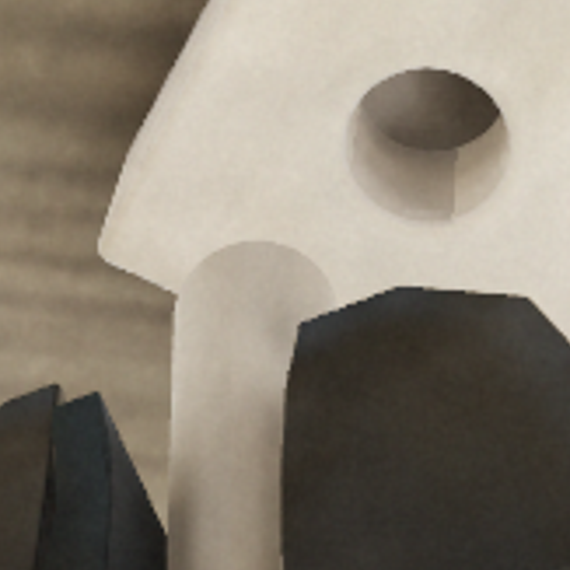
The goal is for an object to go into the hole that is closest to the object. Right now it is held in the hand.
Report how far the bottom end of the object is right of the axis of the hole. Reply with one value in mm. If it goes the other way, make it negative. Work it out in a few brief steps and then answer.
Leading end at [256, 311], hole at [426, 149]
Gap along the axis ≈ 20.3 mm
Pushed straight in, it lands at [281, 187]
Its miss has a component of 137.7 px left
Scale that way ≈ 16.86 px/mm
Offset = 137.7 / 16.86 = 8.2 mm
So: -8.2
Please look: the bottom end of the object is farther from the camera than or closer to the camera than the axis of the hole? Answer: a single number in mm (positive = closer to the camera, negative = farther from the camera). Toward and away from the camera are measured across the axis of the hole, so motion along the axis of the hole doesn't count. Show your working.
Leading end at [256, 311], hole at [426, 149]
Gap along the axis ≈ 20.3 mm
Pushed straight in, it lands at [281, 187]
Its miss has a component of 59.1 px farther from the camera
Scale that way ≈ 15.82 px/mm
Offset = 59.1 / 15.82 = 3.7 mm
So: -3.7
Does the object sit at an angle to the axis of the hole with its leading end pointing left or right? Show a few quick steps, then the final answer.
Leading end at [256, 311]
30 mm back along its center line: [262, 559]
If it were straight, that would be at [207, 548]
The difference has a component of 55.7 px right
At about 21.6 px/mm, that's 55.7 / 21.6 = 2.6 mm
Its rear end leans asin(2.6 / 30) = 5° that way, so its leading end points left
So: left
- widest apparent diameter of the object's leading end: 165 px
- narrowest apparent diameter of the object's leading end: 150 px
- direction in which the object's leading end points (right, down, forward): [0.07, -0.36, 0.93]
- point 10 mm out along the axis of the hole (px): [421, 206]
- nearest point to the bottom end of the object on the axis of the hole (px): [415, 270]
